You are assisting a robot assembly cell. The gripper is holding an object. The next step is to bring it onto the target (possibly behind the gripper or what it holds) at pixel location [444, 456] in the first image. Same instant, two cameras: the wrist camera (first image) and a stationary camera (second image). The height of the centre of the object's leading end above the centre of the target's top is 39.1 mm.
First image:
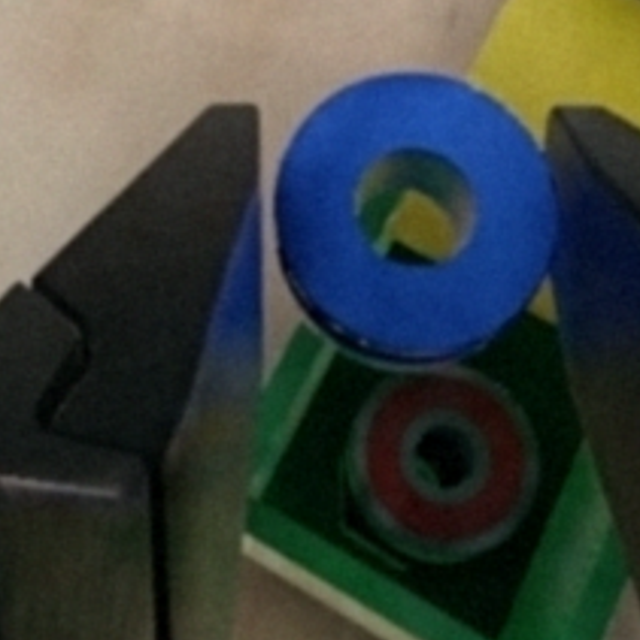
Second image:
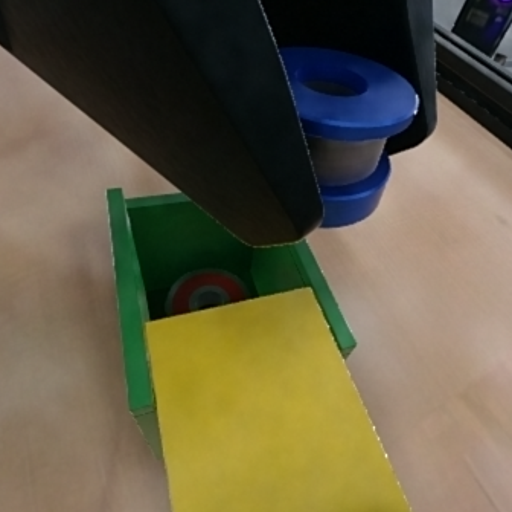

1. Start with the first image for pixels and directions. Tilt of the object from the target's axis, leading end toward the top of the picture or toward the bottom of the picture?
up
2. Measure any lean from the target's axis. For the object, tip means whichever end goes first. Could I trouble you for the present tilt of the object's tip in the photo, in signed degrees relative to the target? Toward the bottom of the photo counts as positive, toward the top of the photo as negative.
-4.7°
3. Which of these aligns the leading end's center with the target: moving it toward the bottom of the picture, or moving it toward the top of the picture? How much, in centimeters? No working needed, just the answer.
down, 1.18 cm
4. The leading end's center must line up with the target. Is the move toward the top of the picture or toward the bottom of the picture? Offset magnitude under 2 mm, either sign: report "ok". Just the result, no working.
down
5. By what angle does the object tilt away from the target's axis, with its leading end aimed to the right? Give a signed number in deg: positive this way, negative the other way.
+1.8
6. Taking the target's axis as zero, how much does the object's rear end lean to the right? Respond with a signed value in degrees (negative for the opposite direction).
-1.8
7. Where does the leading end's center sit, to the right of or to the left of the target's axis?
left
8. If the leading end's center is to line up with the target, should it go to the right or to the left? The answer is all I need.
right
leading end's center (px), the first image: (401, 241)
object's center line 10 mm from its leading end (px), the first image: (411, 217)
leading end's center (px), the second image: (310, 180)
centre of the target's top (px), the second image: (209, 302)
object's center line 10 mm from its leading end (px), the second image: (324, 113)
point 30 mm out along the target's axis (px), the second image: (211, 205)
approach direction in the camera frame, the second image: [-0.16, 0.61, 0.77]
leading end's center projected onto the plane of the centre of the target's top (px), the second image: (271, 315)
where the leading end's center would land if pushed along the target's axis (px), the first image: (364, 337)
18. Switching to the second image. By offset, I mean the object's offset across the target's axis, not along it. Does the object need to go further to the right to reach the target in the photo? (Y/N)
N
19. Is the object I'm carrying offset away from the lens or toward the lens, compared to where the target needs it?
It's offset toward the lens.
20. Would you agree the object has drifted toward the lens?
Yes
